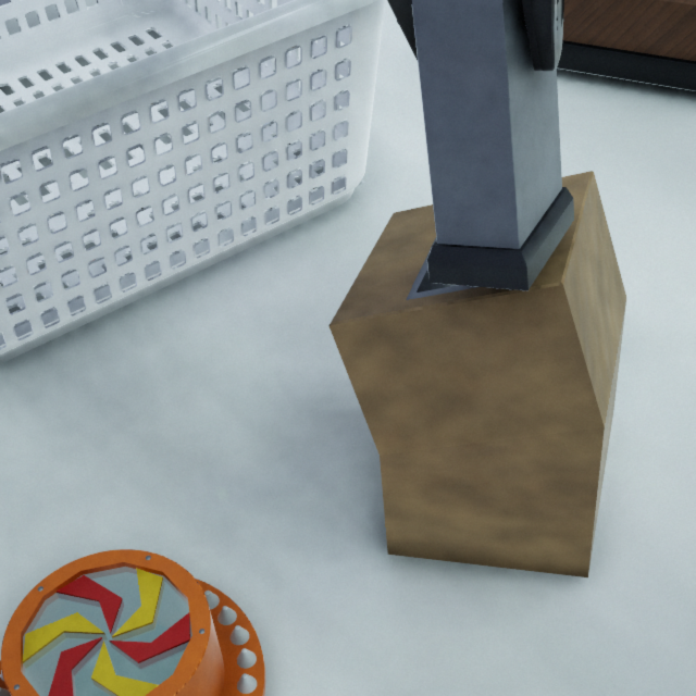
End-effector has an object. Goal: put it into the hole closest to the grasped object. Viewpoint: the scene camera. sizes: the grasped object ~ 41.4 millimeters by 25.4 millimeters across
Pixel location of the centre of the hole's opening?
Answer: (484, 244)
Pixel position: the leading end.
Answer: (504, 250)
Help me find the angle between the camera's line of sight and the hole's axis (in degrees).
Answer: 67
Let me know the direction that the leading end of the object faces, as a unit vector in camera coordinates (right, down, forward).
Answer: [0.13, 0.86, 0.49]
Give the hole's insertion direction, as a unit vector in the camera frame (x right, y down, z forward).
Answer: [0.33, 0.84, 0.43]
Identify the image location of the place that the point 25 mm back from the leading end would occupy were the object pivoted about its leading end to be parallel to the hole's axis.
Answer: (477, 161)
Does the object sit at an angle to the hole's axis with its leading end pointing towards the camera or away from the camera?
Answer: Away
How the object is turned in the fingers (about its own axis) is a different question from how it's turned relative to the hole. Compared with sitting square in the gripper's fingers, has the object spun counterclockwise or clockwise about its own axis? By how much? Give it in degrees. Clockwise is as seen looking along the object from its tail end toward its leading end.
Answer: 7 degrees clockwise
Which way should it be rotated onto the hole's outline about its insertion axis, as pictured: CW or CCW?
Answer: CCW
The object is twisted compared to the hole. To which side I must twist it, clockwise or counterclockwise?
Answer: Counterclockwise
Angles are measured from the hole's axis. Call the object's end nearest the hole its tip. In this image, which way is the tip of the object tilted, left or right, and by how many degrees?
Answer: Left, 11 degrees
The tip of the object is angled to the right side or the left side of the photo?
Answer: It is angled to the left side.
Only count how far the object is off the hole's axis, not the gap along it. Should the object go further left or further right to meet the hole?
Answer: left
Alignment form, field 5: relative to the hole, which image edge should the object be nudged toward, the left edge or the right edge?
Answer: Left edge
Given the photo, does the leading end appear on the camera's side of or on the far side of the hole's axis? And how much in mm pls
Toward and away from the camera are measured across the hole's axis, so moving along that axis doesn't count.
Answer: 27 mm to the camera's side
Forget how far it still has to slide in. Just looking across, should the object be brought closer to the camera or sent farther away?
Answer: farther away
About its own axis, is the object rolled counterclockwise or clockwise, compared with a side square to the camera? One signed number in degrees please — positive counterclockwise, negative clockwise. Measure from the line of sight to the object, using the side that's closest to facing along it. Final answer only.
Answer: -20
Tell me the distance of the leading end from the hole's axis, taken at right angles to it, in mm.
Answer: 27
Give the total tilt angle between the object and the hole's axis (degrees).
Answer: 12
